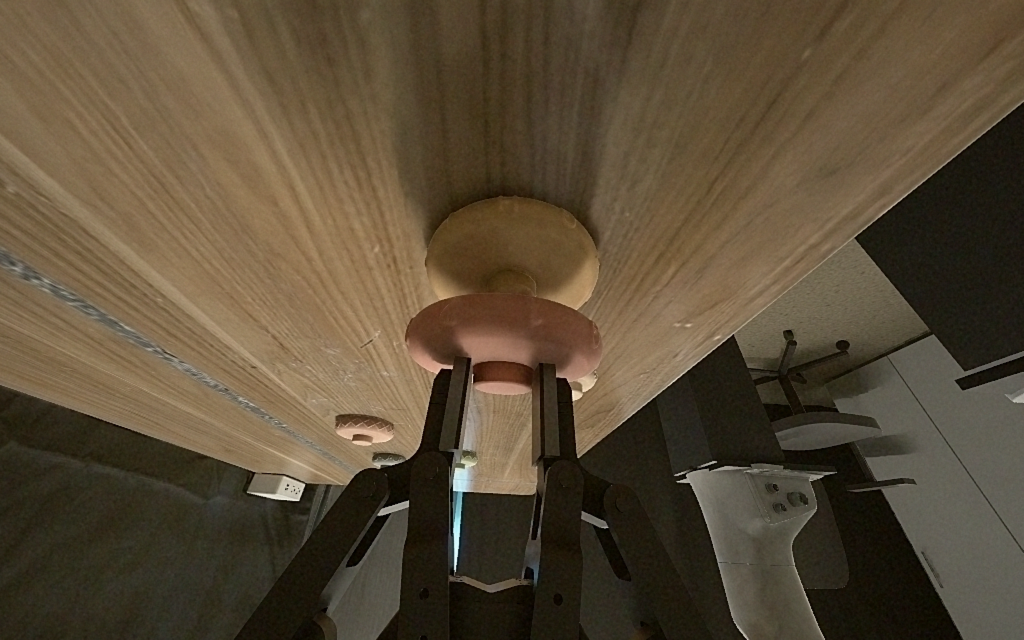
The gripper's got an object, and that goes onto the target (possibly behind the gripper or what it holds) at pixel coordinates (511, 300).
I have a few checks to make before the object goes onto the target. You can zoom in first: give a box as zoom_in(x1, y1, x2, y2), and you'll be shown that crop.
zoom_in(350, 190, 600, 440)
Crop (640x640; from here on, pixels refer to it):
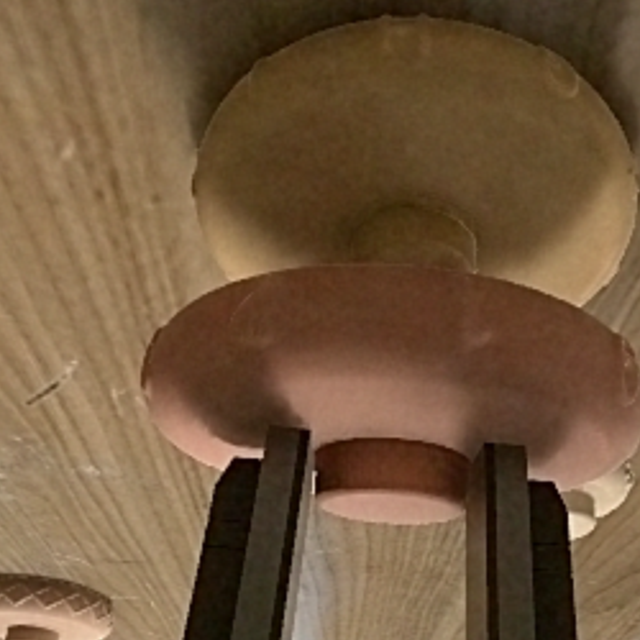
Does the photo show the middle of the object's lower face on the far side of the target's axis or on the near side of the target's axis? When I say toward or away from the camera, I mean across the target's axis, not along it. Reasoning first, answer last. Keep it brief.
Leading end at [399, 364], target at [412, 282]
Gap along the axis ≈ 25.1 mm
Pushed straight on, it lands at [405, 257]
Its miss has a component of 24.1 px to the near side
Scale that way ≈ 3.12 px/mm
Offset = 24.1 / 3.12 = 7.7 mm
So: near side
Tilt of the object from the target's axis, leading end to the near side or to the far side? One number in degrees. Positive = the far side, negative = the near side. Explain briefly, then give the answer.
Leading end at [399, 364]
20 mm back along its center line: [392, 472]
If it were straight, that would be at [394, 465]
The difference has a component of 9.6 px to the far side
At about 2.57 px/mm, that's 9.6 / 2.57 = 3.7 mm
Its back end leans asin(3.7 / 20) = 11° that way, so its leading end points to the near side
So: -11
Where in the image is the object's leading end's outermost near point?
[402, 255]
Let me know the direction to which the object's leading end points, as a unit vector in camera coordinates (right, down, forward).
[0.05, -0.91, 0.41]
